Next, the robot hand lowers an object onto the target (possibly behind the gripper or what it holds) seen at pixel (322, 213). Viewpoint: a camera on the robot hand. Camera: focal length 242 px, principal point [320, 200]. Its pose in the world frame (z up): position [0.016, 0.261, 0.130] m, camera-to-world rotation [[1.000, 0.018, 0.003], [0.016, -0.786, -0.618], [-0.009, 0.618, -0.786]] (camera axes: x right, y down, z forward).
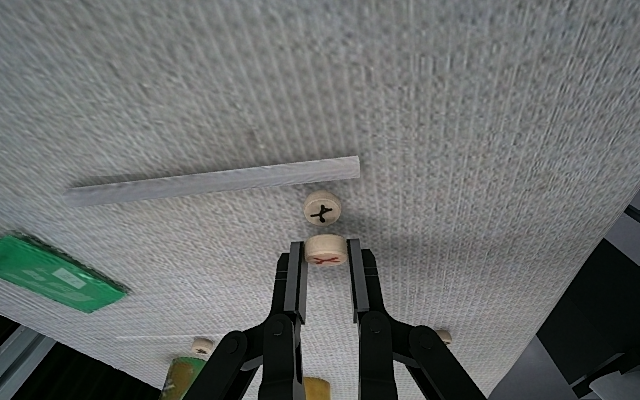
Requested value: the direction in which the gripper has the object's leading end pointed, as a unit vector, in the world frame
[-0.03, 0.34, -0.94]

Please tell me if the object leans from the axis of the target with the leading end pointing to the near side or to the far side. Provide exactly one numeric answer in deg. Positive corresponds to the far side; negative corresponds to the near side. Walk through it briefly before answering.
Leading end at [325, 241]
10 mm back along its center line: [326, 258]
If it were straight, that would be at [326, 255]
The difference has a component of 4.0 px to the far side
At about 1.17 px/mm, that's 4.0 / 1.17 = 3.4 mm
Its tail end leans asin(3.4 / 10) = 20° that way, so its leading end points to the near side
Final answer: -20

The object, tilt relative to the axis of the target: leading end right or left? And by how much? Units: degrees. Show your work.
Leading end at [325, 241]
10 mm back along its center line: [326, 258]
If it were straight, that would be at [326, 255]
The difference has a component of 0.4 px right
At about 1.83 px/mm, that's 0.4 / 1.83 = 0.2 mm
Its tail end leans asin(0.2 / 10) = 1° that way, so its leading end points left
Final answer: 1° left

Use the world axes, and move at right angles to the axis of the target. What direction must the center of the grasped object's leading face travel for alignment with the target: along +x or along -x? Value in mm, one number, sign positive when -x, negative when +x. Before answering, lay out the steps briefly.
Move right ≈ -2.1 mm, along [1.00, 0.03, 0.00]
Move to the far side ≈ -0.1 mm, along [0.03, -1.00, 0.00]
x: -2.1 × 1.0 + -0.1 × 0.03 = -2.1 mm
Final answer: 2.1

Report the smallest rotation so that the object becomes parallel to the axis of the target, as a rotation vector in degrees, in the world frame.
[-20, -2, 0]

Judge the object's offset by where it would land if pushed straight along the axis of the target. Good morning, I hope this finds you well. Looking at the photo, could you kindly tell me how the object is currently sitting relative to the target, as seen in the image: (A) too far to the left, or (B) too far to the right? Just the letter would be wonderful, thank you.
B

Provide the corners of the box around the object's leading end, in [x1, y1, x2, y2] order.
[305, 232, 346, 248]

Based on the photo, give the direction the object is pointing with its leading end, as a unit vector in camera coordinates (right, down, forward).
[-0.02, -0.85, 0.53]

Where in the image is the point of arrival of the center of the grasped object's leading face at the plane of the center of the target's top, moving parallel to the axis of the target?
[325, 213]

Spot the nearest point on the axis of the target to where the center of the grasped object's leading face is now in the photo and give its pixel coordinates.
[322, 241]

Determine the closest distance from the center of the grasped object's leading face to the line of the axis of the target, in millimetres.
2.1
